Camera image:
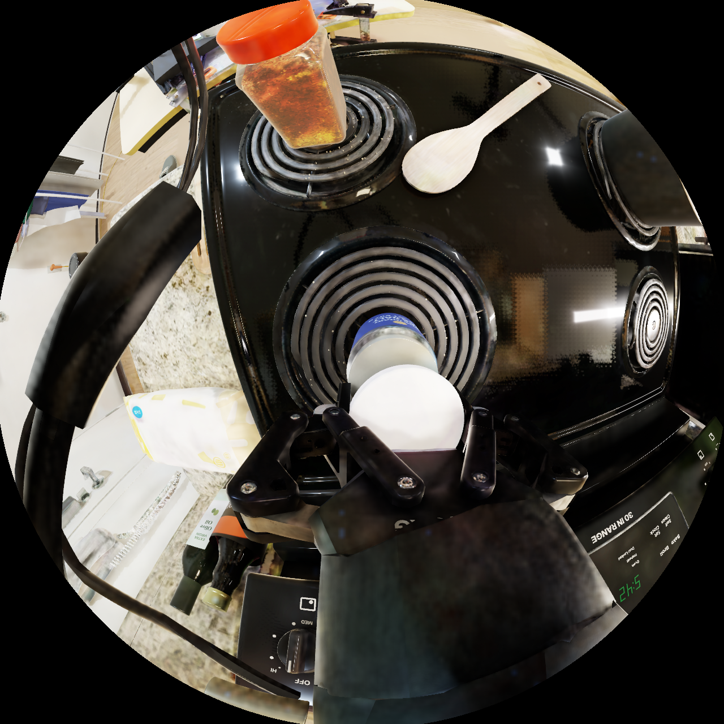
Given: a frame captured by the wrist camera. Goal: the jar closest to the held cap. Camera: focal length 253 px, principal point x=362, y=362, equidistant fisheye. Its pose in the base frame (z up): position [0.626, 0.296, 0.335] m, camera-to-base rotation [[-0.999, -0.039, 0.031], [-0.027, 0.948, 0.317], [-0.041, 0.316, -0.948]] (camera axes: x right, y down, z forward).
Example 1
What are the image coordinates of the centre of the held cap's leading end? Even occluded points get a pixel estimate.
x=404, y=421
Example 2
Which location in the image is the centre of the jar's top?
x=394, y=382
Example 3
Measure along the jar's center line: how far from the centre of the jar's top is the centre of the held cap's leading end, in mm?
25.8 mm
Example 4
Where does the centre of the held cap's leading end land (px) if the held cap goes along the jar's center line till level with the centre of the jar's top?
x=400, y=401
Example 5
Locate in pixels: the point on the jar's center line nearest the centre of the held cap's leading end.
x=397, y=400
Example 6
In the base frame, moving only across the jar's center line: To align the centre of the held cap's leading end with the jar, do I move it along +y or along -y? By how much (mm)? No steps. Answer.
-y, 13.4 mm
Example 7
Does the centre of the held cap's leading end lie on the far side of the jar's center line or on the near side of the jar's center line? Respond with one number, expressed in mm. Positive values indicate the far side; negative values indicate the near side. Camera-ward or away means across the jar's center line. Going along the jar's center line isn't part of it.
14.3
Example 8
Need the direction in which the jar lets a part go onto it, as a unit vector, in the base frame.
[0.00, 0.00, -1.00]
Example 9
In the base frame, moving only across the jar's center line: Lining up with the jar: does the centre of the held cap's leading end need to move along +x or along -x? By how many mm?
+x, 5.1 mm
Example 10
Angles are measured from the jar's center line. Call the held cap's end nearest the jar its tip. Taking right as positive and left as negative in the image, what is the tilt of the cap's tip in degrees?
-8°
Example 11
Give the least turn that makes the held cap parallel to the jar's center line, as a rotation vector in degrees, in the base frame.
[-13, 4, 0]
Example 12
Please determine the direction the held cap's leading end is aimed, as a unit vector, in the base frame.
[0.08, 0.23, -0.97]
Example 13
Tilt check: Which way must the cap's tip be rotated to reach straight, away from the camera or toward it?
The tip must be rotated 12° toward the camera.
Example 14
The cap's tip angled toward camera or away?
away
